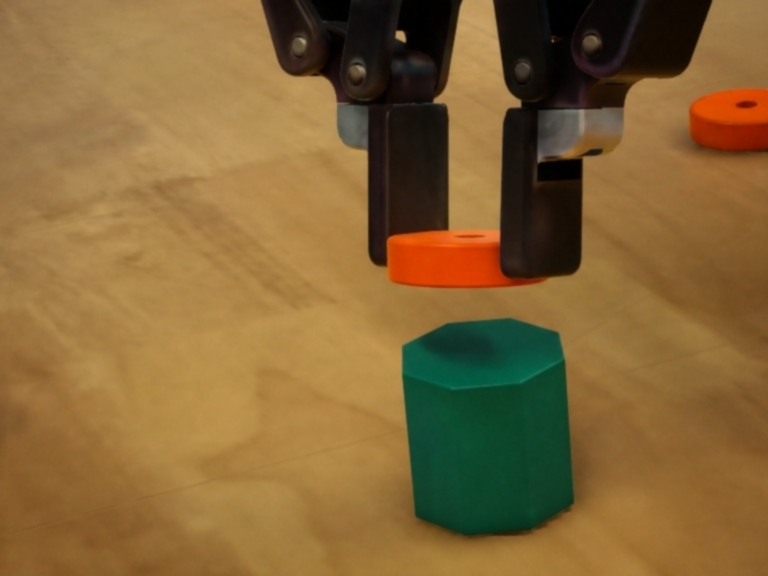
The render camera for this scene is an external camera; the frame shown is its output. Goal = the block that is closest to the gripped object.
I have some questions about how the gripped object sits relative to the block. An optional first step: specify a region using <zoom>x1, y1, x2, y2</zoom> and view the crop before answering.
<zoom>270, 160, 640, 530</zoom>
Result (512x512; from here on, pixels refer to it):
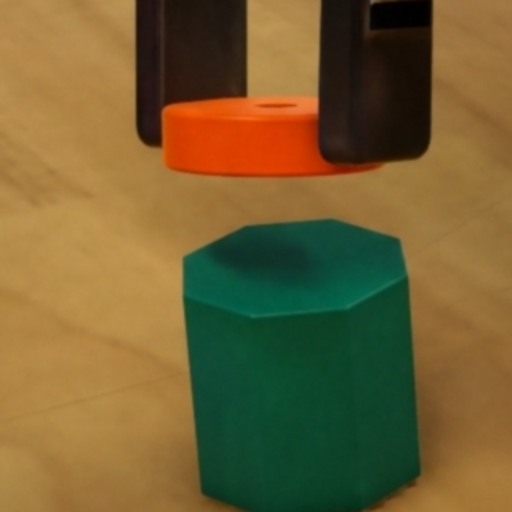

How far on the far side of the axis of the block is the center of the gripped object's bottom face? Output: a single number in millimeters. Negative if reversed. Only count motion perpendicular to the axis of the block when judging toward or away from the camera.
+1

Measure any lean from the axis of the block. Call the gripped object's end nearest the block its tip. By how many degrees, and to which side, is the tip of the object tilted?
4° to the left

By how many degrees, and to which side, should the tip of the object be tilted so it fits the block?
4° to the right

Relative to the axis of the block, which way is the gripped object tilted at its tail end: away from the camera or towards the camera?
Away

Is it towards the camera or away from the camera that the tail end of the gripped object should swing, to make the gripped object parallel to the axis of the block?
Towards
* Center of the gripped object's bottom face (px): (275, 166)
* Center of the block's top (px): (293, 264)
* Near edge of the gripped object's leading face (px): (278, 178)
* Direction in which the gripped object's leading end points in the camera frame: [0.01, 0.99, 0.11]
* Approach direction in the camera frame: [0.09, 0.92, 0.38]

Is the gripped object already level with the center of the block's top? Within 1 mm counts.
No
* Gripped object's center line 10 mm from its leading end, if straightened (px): (270, 110)
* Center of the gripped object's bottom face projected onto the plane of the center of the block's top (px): (283, 263)
